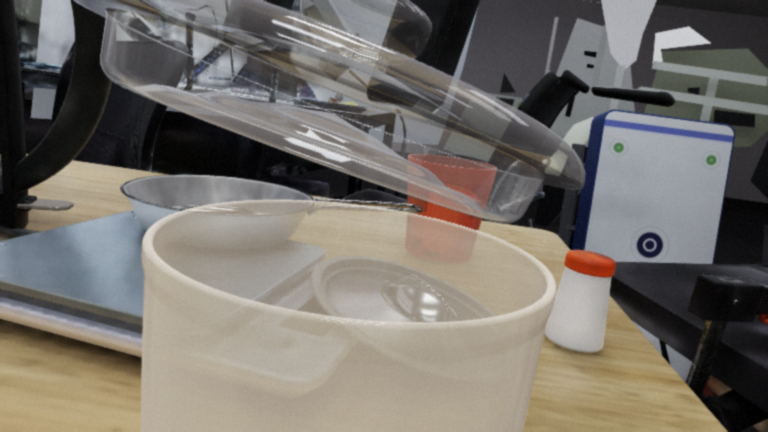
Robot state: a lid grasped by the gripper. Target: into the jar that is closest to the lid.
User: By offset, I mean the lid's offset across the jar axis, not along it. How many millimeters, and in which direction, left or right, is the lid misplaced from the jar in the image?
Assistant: 9 mm, left
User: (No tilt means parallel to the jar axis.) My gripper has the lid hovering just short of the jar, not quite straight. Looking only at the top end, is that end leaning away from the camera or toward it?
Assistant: Away from the camera.
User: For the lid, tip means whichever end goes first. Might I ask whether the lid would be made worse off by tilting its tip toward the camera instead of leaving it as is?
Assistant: Yes
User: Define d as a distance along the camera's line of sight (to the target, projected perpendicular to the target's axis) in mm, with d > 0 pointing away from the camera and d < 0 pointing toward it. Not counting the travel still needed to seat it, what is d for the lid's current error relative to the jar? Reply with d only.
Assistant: -16
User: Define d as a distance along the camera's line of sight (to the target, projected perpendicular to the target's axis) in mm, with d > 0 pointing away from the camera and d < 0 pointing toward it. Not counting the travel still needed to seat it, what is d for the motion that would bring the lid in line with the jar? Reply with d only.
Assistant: 16
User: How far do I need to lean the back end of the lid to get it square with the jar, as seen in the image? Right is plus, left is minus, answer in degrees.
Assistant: -13°
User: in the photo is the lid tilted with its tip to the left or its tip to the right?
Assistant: left
